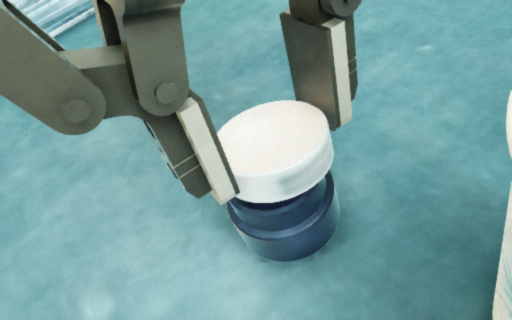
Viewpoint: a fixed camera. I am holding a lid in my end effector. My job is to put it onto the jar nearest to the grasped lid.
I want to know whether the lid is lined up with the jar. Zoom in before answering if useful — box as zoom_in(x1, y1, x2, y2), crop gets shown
zoom_in(150, 100, 370, 320)
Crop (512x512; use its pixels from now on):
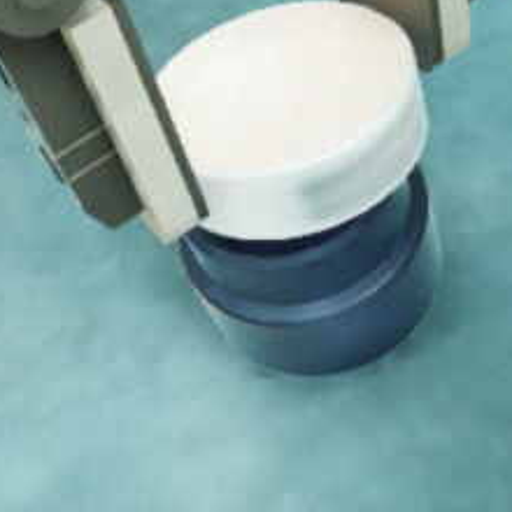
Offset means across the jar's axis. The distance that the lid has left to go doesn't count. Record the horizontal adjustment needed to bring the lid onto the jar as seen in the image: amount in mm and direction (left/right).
3 mm left
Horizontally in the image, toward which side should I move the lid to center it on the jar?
The left.
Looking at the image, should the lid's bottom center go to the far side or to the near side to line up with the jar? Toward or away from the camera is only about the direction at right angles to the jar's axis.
near side
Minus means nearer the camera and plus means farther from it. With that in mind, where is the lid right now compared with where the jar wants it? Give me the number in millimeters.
+1 mm
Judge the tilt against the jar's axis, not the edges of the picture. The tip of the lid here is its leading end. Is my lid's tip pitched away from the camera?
No.
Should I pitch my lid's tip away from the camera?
Yes.
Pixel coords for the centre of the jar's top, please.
(281,167)
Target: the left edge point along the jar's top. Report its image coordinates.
(171,210)
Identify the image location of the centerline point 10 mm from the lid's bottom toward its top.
(276,89)
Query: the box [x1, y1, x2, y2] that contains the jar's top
[170, 81, 398, 267]
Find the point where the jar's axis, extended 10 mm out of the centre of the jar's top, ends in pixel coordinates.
(264,125)
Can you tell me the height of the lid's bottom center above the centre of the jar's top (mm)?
4
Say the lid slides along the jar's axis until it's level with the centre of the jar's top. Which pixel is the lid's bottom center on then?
(298,156)
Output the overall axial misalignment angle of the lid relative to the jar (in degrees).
10
